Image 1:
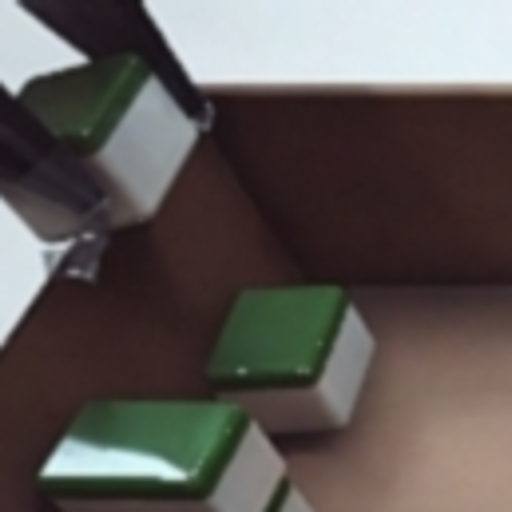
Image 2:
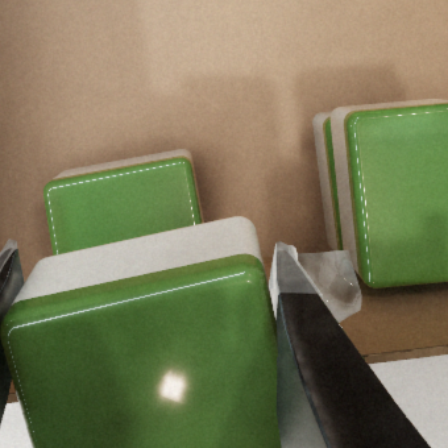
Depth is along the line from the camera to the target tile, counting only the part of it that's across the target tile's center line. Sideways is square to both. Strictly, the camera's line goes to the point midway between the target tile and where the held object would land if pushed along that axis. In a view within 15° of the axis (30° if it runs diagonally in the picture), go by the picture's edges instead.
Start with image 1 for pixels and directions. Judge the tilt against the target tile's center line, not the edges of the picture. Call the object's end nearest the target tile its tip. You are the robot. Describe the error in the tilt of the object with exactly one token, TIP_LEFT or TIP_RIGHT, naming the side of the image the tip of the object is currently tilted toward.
TIP_RIGHT
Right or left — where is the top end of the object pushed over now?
It is pushed over to the left.
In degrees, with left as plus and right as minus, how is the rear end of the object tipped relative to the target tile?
+5.8°
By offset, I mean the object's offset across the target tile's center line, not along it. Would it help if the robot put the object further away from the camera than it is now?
Yes
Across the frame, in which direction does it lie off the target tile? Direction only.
left
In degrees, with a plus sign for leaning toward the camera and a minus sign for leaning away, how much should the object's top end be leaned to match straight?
+7.2°
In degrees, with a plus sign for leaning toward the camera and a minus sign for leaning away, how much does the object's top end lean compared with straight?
-7.2°
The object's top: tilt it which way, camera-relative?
Toward the camera.
